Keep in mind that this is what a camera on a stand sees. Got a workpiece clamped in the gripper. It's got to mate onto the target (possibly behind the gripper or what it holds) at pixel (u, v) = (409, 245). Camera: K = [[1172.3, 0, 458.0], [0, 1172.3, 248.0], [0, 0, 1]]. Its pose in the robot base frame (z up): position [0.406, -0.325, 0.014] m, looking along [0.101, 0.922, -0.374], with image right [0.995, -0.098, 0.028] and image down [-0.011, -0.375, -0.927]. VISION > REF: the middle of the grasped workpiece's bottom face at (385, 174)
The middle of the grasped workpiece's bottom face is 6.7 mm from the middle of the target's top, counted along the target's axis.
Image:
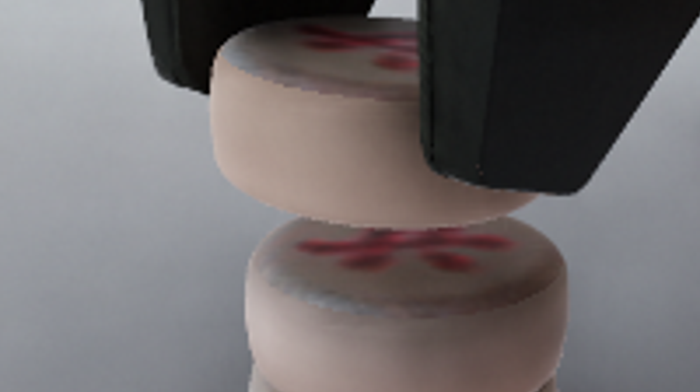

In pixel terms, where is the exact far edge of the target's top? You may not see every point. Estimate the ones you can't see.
(408, 193)
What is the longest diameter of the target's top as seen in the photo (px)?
315
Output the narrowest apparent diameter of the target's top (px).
117
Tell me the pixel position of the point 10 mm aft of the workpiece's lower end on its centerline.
(392, 48)
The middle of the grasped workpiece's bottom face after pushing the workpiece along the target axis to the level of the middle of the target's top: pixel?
(384, 253)
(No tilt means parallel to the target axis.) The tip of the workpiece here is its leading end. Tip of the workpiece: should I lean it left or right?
Right.
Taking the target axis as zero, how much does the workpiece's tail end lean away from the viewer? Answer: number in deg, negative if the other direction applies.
-1
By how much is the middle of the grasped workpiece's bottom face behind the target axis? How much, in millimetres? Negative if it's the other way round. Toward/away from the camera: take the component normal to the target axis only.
-1.7
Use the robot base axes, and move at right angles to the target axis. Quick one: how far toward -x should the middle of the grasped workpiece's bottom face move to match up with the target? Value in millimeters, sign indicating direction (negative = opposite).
-2.1
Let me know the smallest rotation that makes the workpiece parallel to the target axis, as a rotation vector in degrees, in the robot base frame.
[-1, -3, 0]
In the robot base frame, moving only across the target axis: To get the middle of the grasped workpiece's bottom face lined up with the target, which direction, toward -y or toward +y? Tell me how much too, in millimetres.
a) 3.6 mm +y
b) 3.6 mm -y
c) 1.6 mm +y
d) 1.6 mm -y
c
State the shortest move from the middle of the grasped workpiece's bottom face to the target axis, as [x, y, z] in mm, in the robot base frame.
[2.1, 1.6, 0.0]
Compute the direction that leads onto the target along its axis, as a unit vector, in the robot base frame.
[0.00, 0.00, -1.00]
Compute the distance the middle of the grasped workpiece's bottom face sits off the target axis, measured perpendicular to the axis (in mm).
2.6
